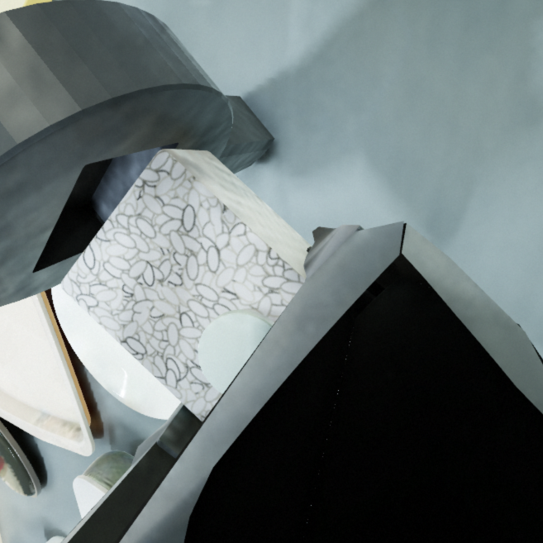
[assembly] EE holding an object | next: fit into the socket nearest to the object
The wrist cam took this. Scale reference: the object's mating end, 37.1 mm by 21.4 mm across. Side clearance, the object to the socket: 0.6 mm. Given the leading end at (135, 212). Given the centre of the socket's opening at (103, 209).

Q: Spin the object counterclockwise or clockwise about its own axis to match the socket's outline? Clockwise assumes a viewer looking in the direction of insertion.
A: counterclockwise
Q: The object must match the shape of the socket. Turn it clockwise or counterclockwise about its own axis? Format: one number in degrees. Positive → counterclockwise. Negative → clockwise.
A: +22
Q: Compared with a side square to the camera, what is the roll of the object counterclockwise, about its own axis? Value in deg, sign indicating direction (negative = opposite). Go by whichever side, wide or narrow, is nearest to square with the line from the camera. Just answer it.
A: +27
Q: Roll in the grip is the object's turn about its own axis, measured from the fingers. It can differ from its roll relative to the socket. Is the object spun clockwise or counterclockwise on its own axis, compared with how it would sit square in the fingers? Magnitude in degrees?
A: clockwise, 6°
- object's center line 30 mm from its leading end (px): (237, 308)
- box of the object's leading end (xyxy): [56, 144, 206, 286]
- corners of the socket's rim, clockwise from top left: (84, 164), (179, 142), (115, 238), (31, 273)
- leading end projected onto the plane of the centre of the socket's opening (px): (122, 195)
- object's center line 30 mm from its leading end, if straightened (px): (221, 322)
